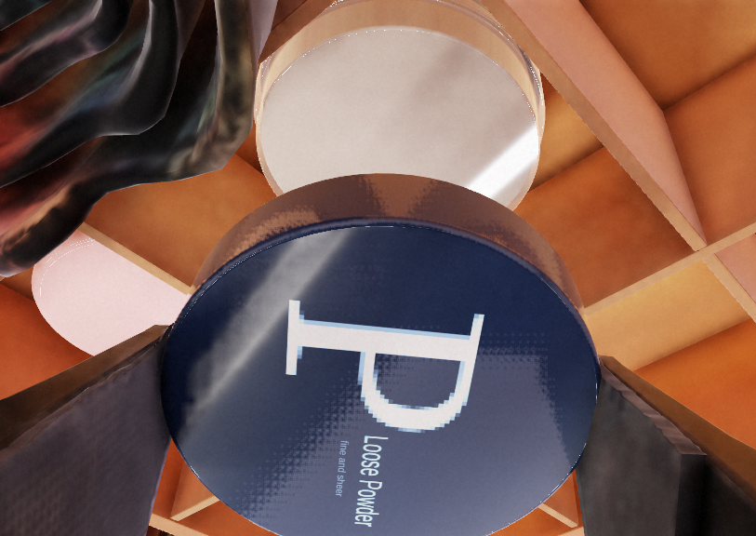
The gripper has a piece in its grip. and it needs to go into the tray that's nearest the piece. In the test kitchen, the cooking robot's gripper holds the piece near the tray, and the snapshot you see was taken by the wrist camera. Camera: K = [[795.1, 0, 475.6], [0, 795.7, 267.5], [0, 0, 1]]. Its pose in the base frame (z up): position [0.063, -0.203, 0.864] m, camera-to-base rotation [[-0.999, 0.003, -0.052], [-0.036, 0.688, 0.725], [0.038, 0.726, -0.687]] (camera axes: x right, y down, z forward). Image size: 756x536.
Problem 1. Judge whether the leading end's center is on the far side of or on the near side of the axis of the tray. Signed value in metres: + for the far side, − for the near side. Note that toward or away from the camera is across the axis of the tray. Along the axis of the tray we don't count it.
-0.0003
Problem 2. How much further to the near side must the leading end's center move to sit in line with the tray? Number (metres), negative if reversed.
-0.0003
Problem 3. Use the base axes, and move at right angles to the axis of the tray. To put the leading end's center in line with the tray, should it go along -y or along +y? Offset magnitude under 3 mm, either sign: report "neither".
neither
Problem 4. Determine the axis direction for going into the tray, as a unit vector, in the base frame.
[0.00, 0.00, -1.00]
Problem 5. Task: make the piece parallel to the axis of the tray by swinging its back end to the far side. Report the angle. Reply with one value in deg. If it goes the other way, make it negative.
15.0
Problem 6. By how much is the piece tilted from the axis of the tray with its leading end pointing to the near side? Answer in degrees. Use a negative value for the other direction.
-15.0
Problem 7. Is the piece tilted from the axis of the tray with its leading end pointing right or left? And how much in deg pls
Right, 0.6 degrees
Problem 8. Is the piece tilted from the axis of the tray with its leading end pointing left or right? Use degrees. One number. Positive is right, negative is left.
0.6
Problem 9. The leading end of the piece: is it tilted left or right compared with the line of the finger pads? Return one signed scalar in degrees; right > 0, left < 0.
0.2
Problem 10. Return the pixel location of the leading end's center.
(389, 353)
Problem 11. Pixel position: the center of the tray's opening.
(398, 236)
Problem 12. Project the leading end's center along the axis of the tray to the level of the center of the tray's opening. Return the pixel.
(394, 235)
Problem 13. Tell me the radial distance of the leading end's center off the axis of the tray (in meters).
0.0008 m
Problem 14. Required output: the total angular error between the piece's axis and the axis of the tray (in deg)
15.0 degrees
